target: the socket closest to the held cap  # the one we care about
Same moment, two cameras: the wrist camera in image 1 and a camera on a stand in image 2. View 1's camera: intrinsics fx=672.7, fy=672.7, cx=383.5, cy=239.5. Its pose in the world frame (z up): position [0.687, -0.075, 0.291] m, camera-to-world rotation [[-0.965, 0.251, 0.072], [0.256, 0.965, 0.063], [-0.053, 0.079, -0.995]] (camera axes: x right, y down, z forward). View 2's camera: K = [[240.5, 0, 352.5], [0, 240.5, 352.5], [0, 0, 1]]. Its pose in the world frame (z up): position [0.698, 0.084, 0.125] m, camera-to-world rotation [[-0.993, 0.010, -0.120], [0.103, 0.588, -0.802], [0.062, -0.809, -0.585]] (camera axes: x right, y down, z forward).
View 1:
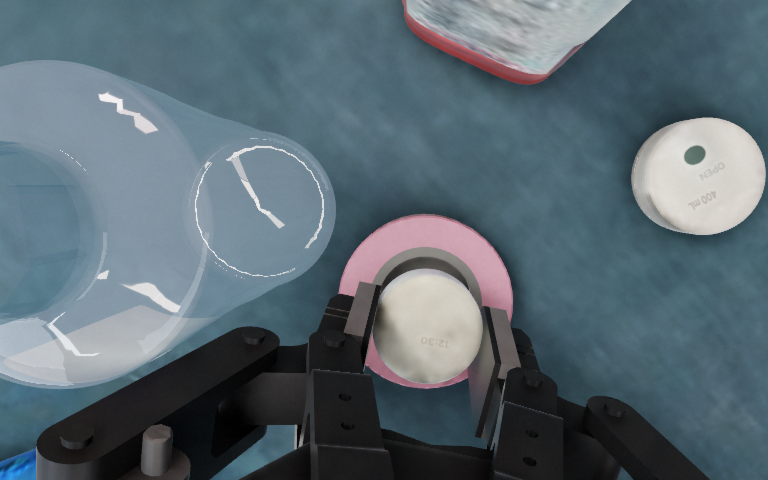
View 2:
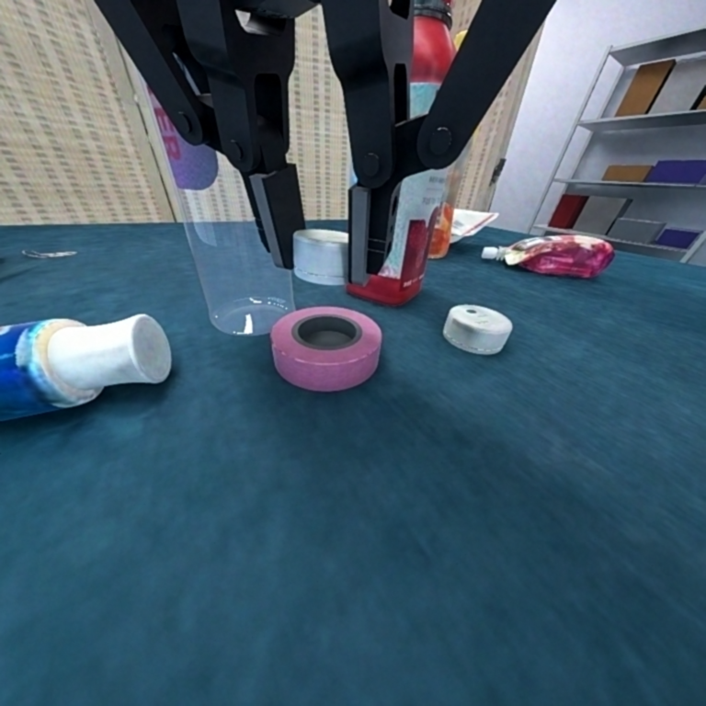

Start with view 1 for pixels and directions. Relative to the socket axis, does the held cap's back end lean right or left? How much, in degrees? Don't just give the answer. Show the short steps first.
Leading end at (425, 319)
10 mm back along its center line: (427, 324)
If it were straight, that would be at (425, 326)
The difference has a component of 1.5 px right
At about 3.42 px/mm, that's 1.5 / 3.42 = 0.4 mm
Its back end leans asin(0.4 / 10) = 2° that way, so its leading end points left
=> right, 2°

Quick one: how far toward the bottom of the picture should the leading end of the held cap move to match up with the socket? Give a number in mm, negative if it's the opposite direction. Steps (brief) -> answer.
Leading end at (425, 319), socket at (424, 303)
Gap along the axis ≈ 31.4 mm
Pushed straight in, it lands at (424, 301)
Its miss has a component of 1.3 px toward the top of the picture
Scale that way ≈ 2.79 px/mm
Offset = 1.3 / 2.79 = 0.5 mm
=> 0.5

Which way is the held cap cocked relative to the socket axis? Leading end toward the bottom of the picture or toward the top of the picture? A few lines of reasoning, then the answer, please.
Leading end at (425, 319)
10 mm back along its center line: (427, 324)
If it were straight, that would be at (425, 326)
The difference has a component of 1.1 px toward the top of the picture
At about 3.37 px/mm, that's 1.1 / 3.37 = 0.3 mm
Its back end leans asin(0.3 / 10) = 2° that way, so its leading end points toward the bottom of the picture
=> down
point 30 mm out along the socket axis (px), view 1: (425, 320)
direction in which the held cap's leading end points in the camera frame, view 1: [0.01, -0.05, 1.00]
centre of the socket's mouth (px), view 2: (327, 330)
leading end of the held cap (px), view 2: (327, 274)
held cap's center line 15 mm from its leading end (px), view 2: (329, 241)
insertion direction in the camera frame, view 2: [-0.06, 0.81, 0.59]
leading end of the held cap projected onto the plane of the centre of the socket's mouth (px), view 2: (327, 329)
